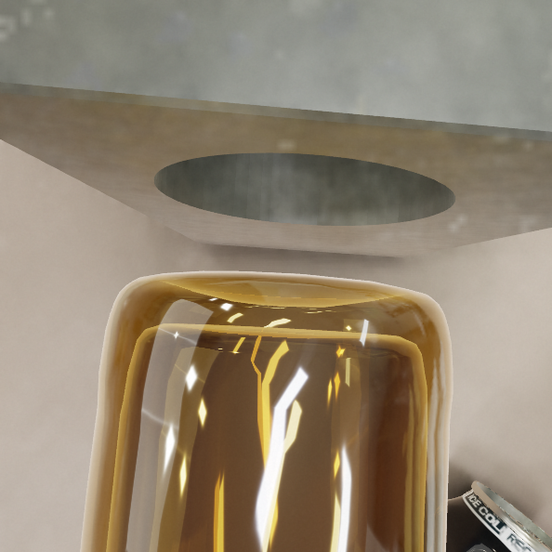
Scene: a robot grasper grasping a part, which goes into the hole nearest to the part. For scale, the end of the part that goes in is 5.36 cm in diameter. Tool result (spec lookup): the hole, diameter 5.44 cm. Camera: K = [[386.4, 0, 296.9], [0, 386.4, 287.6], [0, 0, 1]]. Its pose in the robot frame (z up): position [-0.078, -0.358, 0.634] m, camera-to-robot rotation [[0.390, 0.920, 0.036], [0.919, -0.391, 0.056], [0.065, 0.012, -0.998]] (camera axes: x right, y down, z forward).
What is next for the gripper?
Tilt the part's rear end 6° away from the camera, pivoting on its leading end. Move the part 2 mm right and 9 mm away from the camera. Then slide it straight in.

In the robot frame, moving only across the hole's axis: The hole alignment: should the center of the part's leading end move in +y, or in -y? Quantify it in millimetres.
+y, 3 mm

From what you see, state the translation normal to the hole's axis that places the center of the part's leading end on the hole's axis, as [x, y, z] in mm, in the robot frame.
[1.3, 2.5, -9.1]

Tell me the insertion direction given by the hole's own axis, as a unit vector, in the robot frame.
[-0.89, 0.45, 0.00]

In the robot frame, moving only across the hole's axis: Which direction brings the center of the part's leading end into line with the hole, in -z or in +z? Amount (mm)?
-z, 9 mm

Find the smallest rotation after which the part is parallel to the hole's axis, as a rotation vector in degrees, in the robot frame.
[3, 5, 0]
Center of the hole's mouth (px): x=302, y=202
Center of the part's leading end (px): x=283, y=288
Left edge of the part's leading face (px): x=139, y=279
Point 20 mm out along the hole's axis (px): x=295, y=305
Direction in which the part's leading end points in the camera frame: [0.06, -0.99, 0.09]
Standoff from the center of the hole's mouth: 17 mm
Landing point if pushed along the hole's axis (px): x=290, y=189
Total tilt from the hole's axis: 6°
